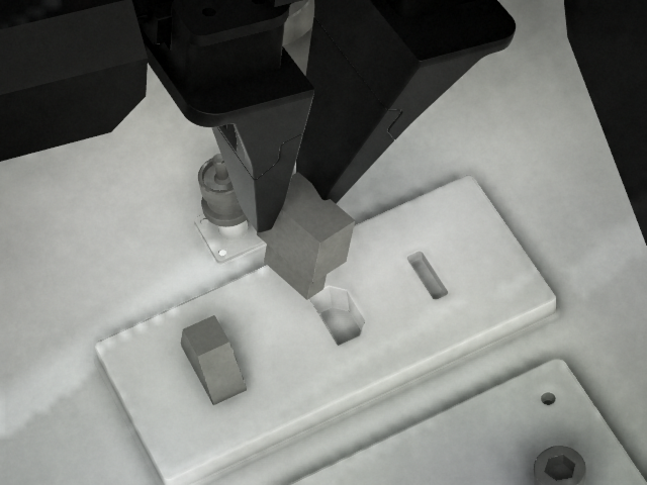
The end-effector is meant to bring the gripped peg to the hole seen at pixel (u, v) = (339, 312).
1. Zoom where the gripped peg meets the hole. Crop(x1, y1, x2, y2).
crop(170, 170, 470, 470)
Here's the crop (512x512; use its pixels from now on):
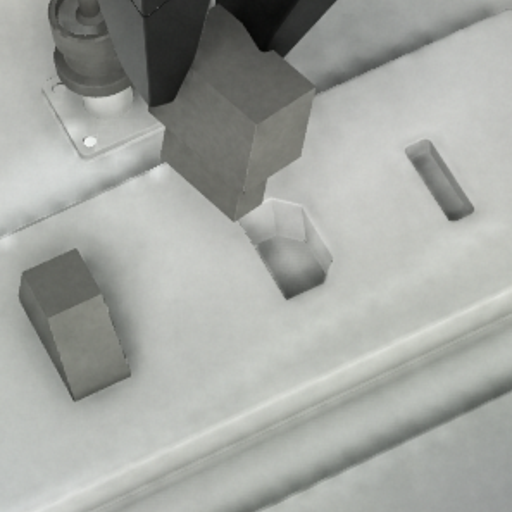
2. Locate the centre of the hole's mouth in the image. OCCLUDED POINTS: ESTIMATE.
(288, 243)
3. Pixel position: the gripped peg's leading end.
(215, 177)
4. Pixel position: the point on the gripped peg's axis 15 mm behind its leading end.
(228, 112)
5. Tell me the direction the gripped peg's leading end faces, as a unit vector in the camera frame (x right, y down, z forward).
[-0.13, 0.66, 0.74]
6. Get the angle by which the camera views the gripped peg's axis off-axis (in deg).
41
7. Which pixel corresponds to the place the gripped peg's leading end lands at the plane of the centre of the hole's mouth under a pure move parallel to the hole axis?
(232, 276)
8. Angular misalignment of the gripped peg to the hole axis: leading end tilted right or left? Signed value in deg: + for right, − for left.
-13
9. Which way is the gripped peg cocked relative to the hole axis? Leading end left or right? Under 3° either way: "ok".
Left
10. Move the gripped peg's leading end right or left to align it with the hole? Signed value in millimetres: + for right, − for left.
10
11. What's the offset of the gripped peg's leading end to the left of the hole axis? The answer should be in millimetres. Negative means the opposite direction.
10
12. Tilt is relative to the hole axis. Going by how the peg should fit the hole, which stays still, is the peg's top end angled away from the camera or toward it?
The top end is angled 4 degrees away from the camera.
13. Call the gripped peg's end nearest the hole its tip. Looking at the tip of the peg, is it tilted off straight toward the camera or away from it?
Toward
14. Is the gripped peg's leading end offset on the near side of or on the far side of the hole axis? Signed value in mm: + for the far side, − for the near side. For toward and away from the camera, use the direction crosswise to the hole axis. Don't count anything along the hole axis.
-5
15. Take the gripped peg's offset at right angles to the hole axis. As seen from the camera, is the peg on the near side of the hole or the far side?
near
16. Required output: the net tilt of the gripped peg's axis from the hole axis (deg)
14
